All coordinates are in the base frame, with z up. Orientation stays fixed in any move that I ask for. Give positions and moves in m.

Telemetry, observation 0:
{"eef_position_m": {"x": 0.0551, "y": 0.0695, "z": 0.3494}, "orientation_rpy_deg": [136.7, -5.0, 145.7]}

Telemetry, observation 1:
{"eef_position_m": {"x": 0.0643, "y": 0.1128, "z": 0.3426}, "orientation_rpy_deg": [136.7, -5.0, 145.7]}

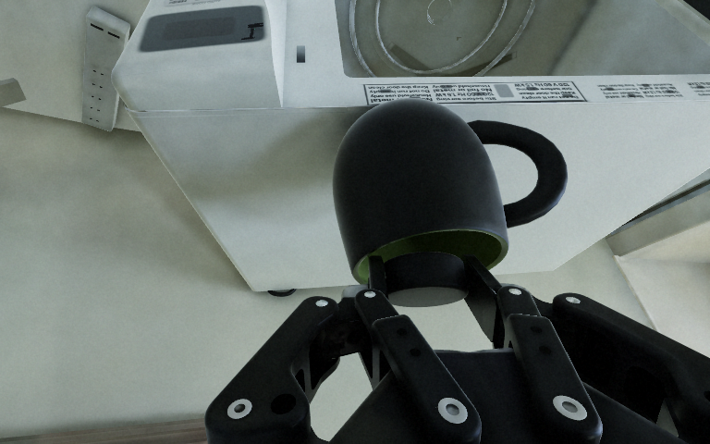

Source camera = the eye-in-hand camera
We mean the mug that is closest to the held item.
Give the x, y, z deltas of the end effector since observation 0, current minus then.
{"x": 0.0092, "y": 0.0433, "z": -0.0068}
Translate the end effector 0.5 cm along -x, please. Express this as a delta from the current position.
{"x": -0.0050, "y": 0.0000, "z": 0.0000}
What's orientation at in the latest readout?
[136.7, -5.0, 145.7]
